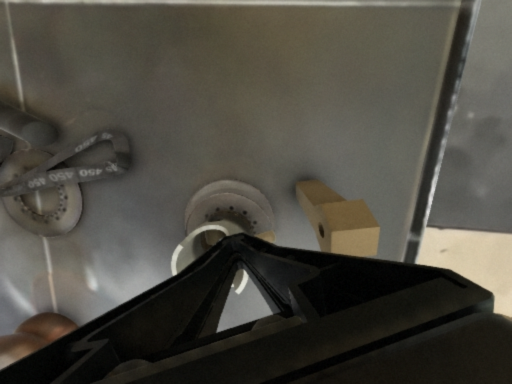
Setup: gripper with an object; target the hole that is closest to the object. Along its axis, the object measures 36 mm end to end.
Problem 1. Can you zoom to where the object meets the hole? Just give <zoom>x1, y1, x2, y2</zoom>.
<zoom>250, 200, 350, 300</zoom>
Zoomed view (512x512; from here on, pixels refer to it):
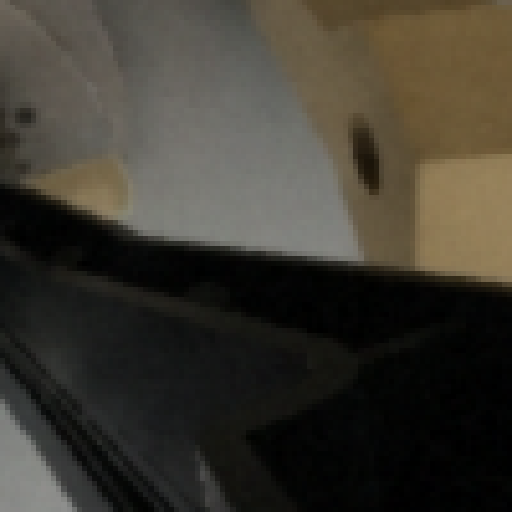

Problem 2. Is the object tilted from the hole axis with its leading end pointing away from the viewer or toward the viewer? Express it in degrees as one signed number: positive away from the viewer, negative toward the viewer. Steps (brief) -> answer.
If it were straight, the object would be seen about 90° from end-on
It's seen about 76° from end-on
Its back end leans 90 - 76 = 14° toward the viewer, so its leading end points away from the viewer
Answer: 14

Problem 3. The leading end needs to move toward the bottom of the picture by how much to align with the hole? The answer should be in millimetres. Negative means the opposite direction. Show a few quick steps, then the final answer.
Leading end at x=123, y=183, hole at x=364, y=152
Gap along the axis ≈ 27.6 mm
Pushed straight in, it lands at x=366, y=158
Its miss has a component of 6.2 px toward the bottom of the picture
Scale that way ≈ 9.22 px/mm
Offset = 6.2 / 9.22 = 0.7 mm
Answer: -0.7
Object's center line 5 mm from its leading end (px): x=83, y=197
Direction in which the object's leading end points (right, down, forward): [0.95, -0.24, 0.21]
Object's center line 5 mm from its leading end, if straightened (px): x=80, y=188
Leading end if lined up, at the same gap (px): x=122, y=177
